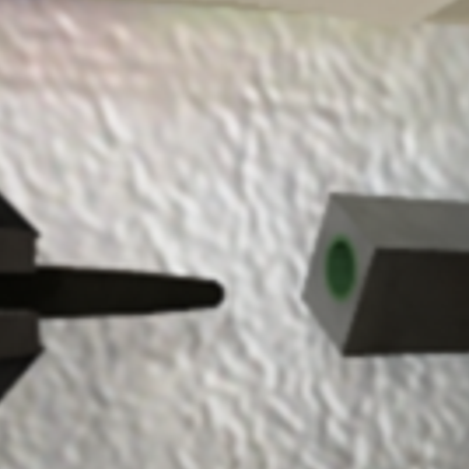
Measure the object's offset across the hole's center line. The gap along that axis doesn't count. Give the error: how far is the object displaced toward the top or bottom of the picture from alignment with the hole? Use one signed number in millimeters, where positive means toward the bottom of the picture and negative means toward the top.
+5.0 mm
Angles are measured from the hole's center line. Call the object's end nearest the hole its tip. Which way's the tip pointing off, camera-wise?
Away from the camera.
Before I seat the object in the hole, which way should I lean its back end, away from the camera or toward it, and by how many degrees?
Away from the camera, by 4.4 degrees.
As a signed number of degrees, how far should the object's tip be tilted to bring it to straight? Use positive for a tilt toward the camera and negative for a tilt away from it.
+4.4°
